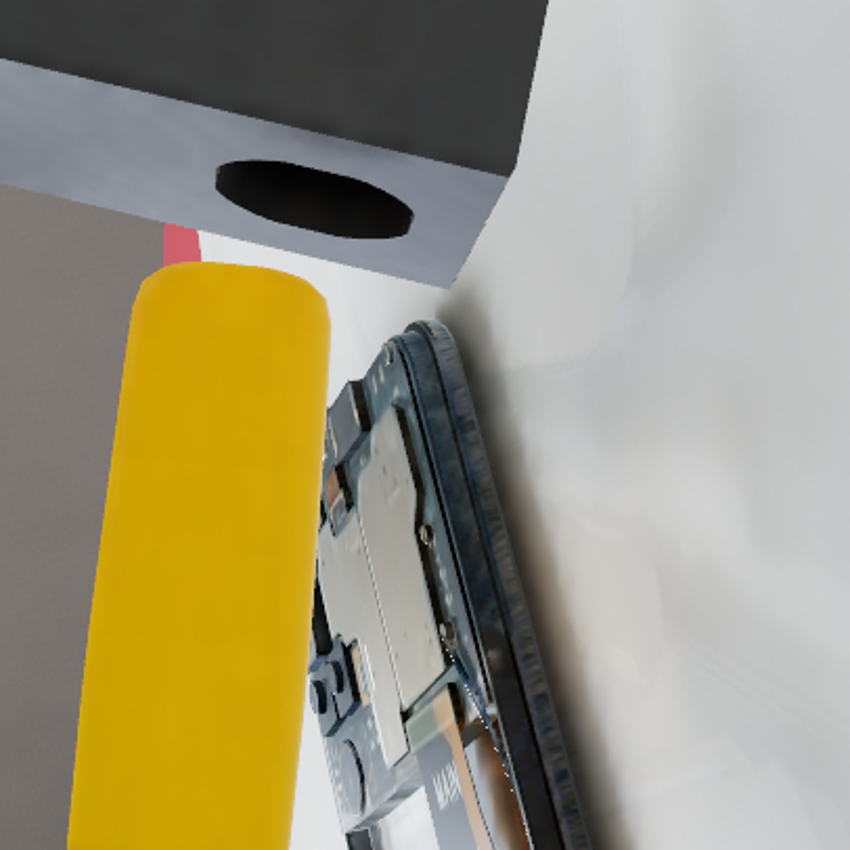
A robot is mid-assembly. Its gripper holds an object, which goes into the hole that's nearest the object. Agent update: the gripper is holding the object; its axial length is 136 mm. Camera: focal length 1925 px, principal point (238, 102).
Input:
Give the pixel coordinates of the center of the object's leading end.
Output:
(236, 277)
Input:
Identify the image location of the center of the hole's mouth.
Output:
(313, 201)
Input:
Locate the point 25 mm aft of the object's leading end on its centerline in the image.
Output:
(188, 757)
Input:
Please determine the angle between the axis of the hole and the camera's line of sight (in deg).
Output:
72.4 deg
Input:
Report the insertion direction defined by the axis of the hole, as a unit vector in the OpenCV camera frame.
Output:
[0.23, -0.91, 0.34]
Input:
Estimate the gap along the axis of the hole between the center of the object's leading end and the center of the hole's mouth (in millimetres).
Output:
7.6 mm
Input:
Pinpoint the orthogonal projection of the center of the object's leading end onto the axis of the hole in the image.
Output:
(284, 322)
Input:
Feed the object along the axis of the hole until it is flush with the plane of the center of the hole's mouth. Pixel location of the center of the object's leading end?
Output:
(267, 149)
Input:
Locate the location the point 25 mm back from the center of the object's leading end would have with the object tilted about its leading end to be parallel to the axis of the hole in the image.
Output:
(121, 745)
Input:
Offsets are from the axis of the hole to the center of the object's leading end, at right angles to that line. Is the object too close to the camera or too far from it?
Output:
Too close
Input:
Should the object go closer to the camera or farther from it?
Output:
Farther
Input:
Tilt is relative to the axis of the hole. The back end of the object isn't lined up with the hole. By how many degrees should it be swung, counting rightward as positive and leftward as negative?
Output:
-7.9°
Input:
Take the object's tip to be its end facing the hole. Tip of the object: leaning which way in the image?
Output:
Left
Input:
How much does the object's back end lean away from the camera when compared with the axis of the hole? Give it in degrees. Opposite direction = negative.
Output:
1.1
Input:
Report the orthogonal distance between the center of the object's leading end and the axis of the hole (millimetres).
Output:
8.0 mm
